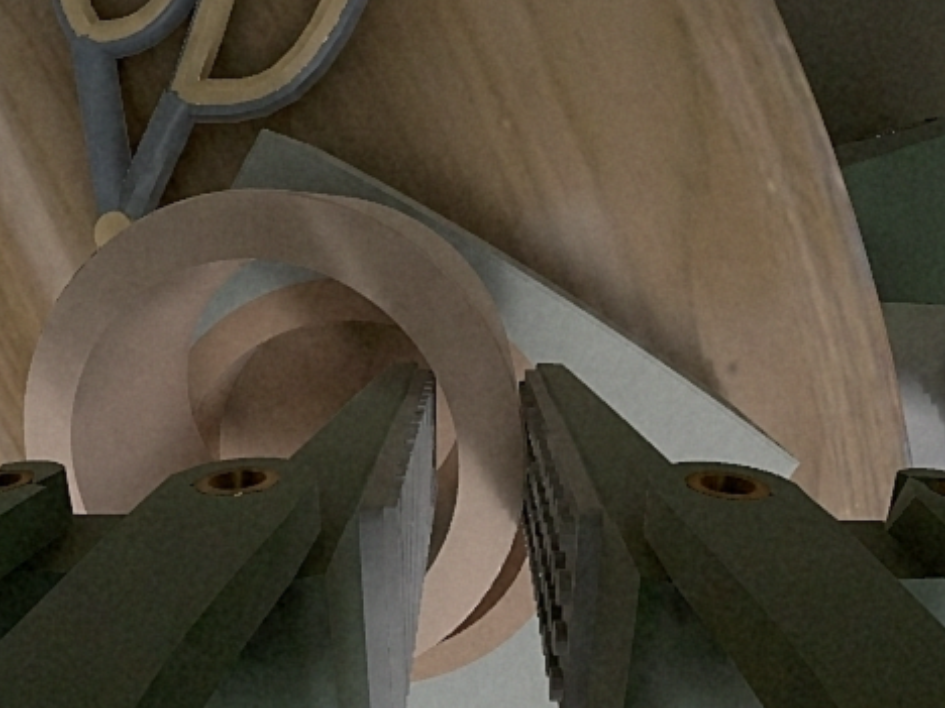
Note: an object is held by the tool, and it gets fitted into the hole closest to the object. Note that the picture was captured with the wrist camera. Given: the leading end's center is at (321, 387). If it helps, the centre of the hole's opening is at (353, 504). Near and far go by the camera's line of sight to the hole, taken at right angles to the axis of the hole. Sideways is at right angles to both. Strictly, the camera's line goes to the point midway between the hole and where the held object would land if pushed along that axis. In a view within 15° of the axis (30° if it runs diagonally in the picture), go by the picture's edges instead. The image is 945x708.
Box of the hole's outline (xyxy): [180, 320, 538, 656]
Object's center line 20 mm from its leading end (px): (298, 413)
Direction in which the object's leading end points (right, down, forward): [0.03, -0.40, 0.92]
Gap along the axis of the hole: 1.7 mm
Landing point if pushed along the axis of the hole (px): (322, 385)
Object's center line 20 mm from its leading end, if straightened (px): (299, 413)
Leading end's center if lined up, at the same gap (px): (352, 507)
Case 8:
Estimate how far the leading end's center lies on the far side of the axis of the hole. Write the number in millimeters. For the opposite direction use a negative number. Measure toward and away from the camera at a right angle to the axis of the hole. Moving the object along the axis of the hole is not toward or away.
-20.7
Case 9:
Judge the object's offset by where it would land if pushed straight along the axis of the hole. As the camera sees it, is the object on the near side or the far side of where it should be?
the near side
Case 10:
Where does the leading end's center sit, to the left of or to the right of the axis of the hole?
Left
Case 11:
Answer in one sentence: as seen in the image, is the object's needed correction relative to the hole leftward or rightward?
Its needed correction is rightward.
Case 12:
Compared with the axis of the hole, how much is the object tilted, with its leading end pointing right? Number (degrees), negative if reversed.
1
